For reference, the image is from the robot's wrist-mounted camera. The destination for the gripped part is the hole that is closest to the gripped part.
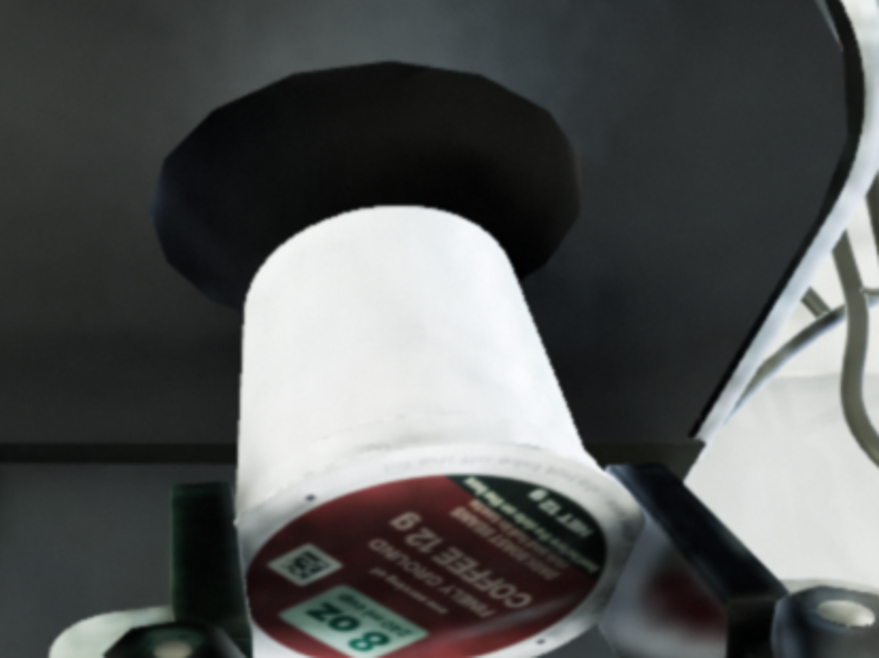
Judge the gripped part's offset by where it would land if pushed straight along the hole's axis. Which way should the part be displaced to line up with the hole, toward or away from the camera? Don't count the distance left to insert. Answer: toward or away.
toward
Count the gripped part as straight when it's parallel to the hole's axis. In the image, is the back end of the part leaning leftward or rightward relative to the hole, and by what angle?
Rightward, 3°
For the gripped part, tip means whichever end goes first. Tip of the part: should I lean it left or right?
Right.
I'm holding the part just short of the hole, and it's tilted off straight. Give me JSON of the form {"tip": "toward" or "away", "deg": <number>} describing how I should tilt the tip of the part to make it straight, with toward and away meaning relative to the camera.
{"tip": "toward", "deg": 8}
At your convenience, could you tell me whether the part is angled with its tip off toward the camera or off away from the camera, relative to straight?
Away
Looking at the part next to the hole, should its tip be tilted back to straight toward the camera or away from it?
Its tip should be tilted back toward the camera.
